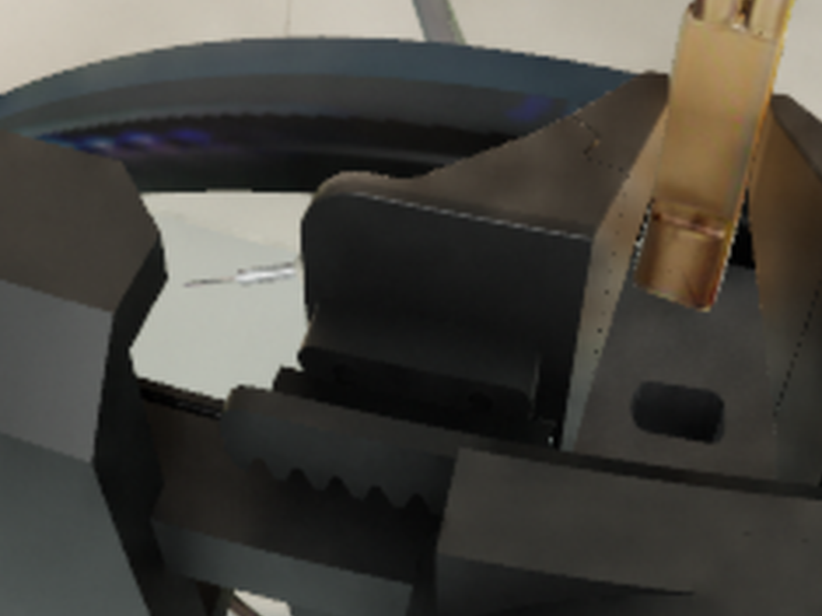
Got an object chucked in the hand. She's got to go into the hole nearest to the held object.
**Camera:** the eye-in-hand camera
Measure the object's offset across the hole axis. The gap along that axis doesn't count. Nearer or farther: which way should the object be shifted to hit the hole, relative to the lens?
Farther
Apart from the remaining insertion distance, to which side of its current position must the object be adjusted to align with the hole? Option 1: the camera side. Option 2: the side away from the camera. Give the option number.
2
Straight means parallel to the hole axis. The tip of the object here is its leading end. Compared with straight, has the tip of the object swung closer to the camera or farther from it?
farther
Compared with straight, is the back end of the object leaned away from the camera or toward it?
Toward the camera
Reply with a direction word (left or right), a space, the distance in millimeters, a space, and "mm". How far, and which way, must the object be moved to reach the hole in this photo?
right 6 mm
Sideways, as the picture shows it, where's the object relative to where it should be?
Too far left
